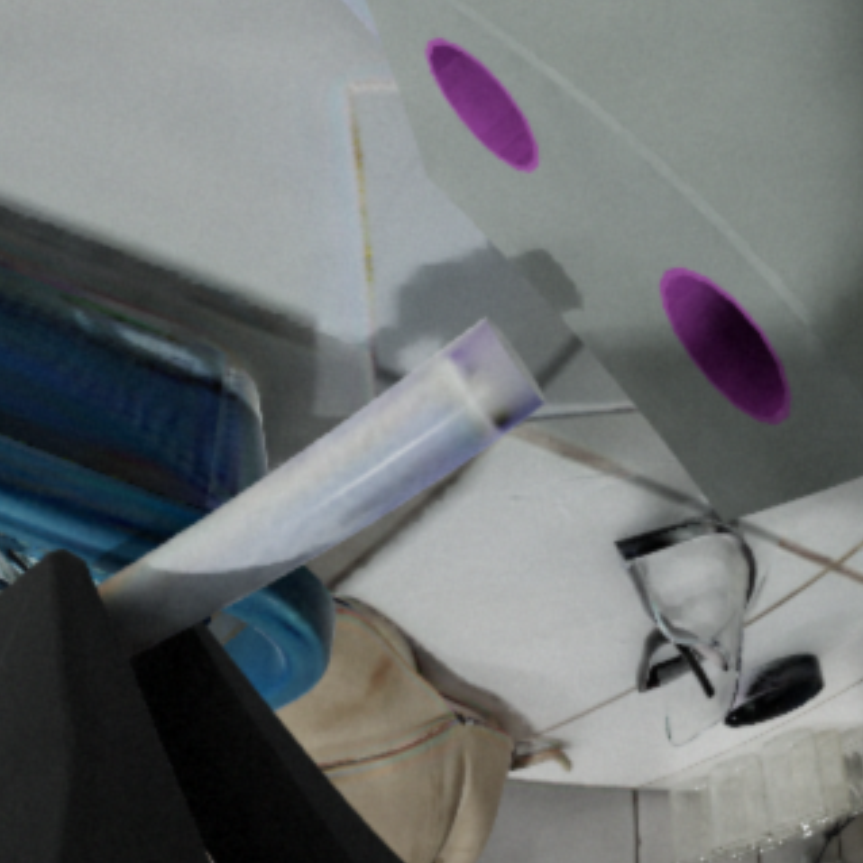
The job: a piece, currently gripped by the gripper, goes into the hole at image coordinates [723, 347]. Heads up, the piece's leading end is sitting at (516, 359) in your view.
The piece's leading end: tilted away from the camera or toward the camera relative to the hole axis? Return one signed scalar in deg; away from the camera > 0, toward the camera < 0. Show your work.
If it were straight, the piece would be seen about 80° from end-on
It's seen about 95° from end-on
Its rear end leans 95 - 80 = 15° away from the camera, so its leading end points toward the camera
Final answer: -15
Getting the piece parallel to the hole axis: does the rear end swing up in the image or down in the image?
down
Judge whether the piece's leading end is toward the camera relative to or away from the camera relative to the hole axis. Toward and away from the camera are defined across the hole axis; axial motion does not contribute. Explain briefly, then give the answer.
Leading end at (516, 359), hole at (723, 347)
Gap along the axis ≈ 12.0 mm
Pushed straight in, it lands at (630, 258)
Its miss has a component of 16.6 px away from the camera
Scale that way ≈ 5.03 px/mm
Offset = 16.6 / 5.03 = 3.3 mm
Final answer: away
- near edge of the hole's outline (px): (755, 327)
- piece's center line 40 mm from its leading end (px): (147, 602)
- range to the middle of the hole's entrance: 5.5 cm
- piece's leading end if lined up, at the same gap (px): (603, 460)
